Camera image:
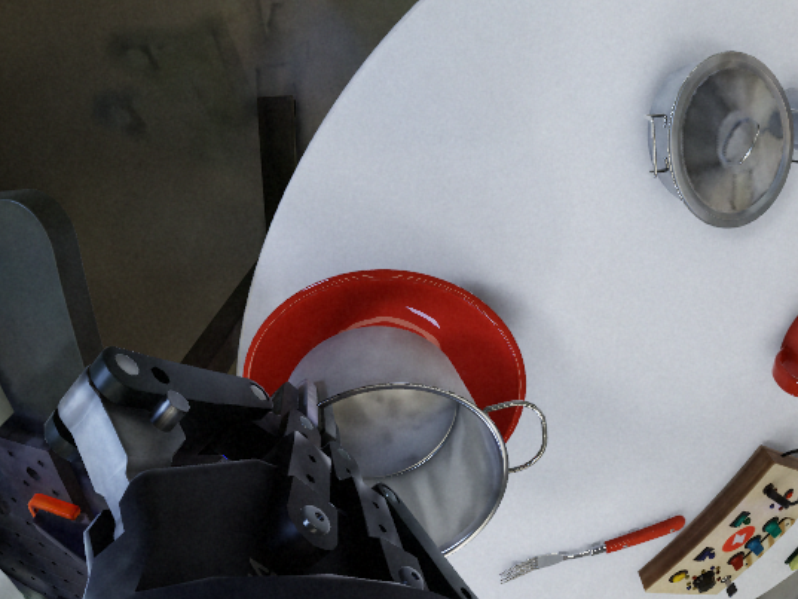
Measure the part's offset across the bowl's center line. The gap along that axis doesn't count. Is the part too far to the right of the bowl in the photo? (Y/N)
N
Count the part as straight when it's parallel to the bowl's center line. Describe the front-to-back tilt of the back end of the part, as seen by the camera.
Leaning toward the camera
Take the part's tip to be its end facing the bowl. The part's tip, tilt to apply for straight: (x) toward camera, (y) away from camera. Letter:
x
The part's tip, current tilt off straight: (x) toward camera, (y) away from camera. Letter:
y
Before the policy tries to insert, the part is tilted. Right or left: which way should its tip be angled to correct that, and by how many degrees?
Right, 8 degrees
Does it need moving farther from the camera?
Yes.
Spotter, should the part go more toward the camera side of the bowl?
No
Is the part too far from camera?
No
